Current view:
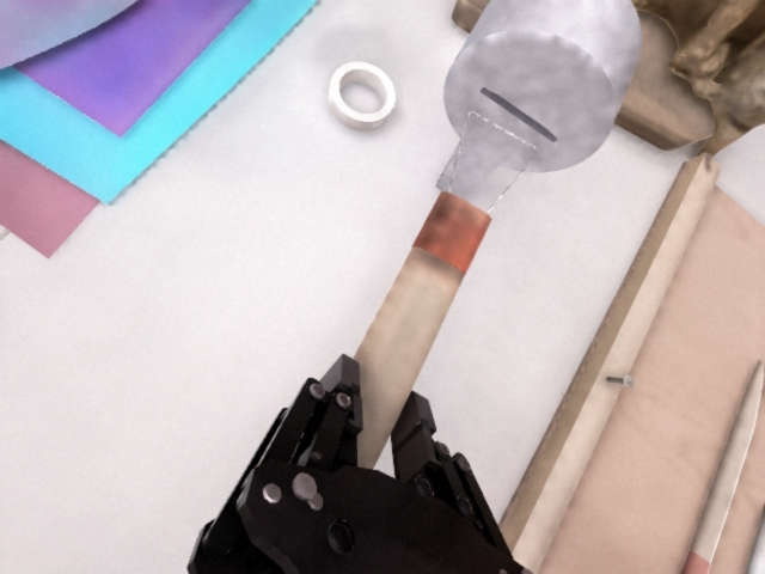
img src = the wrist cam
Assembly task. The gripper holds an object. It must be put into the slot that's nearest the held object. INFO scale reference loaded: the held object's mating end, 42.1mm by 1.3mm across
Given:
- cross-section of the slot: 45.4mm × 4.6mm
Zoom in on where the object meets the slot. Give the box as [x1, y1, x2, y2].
[260, 60, 640, 440]
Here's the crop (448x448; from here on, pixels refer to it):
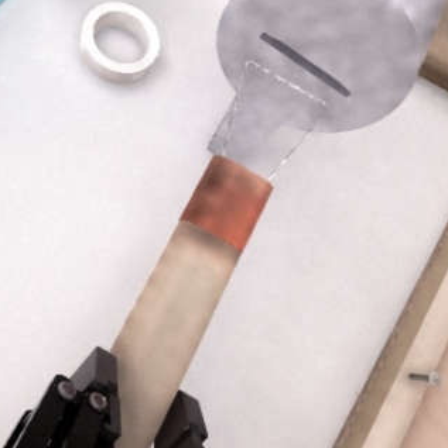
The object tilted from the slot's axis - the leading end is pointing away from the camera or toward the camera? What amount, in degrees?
0.7 degrees toward
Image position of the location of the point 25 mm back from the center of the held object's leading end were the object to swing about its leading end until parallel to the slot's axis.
[267, 126]
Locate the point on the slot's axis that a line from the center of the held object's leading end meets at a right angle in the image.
[304, 69]
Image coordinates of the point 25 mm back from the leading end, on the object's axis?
[266, 127]
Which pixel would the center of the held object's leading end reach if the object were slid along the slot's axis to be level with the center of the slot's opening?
[291, 77]
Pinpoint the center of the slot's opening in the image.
[306, 64]
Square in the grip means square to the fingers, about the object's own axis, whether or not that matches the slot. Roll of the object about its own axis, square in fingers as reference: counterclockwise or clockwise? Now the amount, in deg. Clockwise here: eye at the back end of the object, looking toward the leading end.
17.1 degrees counterclockwise
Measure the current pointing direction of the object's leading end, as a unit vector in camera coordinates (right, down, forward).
[0.46, -0.85, 0.25]
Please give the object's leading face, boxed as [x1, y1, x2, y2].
[247, 58, 331, 106]
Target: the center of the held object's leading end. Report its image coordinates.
[289, 82]
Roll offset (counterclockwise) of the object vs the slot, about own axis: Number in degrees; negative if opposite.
6.0
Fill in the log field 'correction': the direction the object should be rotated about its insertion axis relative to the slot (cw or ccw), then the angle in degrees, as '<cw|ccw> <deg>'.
cw 6.0
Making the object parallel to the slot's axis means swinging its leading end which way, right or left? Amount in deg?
0.2 degrees left
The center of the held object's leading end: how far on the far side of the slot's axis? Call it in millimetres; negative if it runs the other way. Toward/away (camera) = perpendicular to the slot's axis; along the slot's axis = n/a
9.4
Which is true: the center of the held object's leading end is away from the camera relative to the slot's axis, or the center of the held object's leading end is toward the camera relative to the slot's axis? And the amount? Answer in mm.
9.4 mm away
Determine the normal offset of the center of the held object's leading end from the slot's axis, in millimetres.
10.0
